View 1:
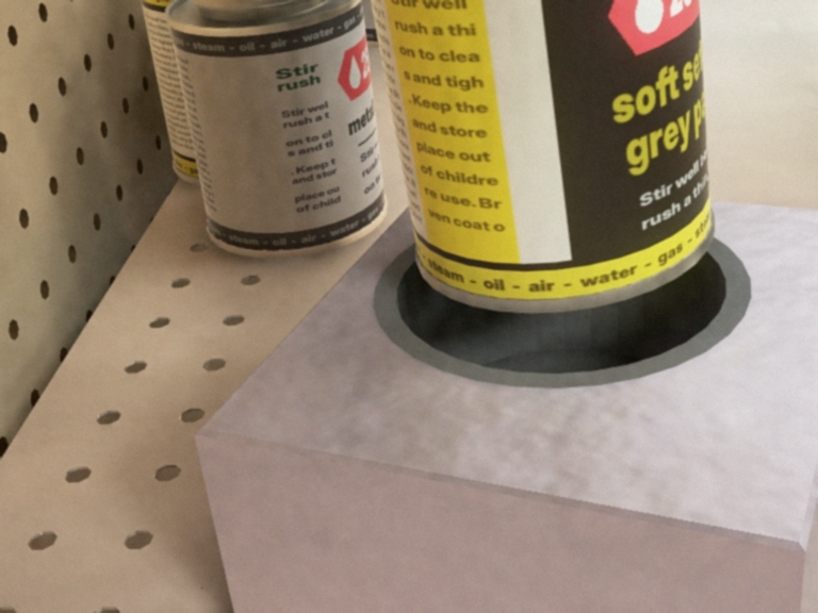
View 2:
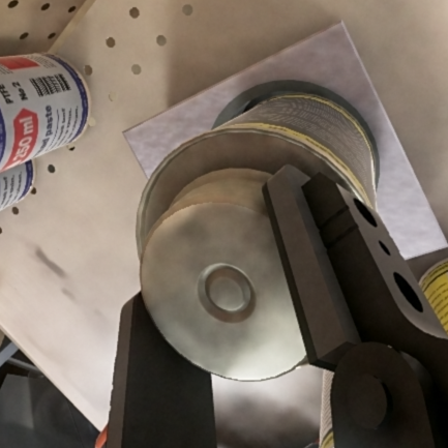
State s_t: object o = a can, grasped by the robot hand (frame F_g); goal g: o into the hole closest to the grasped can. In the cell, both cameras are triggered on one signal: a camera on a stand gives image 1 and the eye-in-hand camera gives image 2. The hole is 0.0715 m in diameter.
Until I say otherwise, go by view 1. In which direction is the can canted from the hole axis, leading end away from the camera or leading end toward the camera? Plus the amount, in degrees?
0°

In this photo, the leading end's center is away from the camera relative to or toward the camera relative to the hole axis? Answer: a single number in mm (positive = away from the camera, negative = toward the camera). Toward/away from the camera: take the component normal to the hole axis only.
6.3

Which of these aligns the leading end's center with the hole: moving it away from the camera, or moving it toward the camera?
Toward

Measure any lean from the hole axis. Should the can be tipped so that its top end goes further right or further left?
right

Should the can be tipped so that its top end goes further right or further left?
right

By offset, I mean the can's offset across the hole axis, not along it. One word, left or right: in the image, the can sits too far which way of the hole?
right

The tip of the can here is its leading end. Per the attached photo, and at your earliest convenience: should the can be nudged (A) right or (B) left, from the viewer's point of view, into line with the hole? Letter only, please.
B

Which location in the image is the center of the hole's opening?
[558, 284]

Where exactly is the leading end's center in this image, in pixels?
[562, 237]

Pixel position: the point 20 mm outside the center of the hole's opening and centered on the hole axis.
[555, 201]

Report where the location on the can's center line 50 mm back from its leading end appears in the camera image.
[535, 17]

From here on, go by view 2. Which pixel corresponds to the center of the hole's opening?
[288, 166]

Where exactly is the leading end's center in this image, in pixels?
[298, 165]

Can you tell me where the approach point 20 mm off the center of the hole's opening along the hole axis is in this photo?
[282, 182]

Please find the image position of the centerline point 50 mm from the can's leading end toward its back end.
[273, 208]

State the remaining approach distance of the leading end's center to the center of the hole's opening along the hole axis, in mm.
8.3 mm

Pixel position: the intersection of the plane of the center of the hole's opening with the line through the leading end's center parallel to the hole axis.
[300, 159]

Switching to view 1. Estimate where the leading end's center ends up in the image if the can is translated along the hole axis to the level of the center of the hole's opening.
[563, 270]
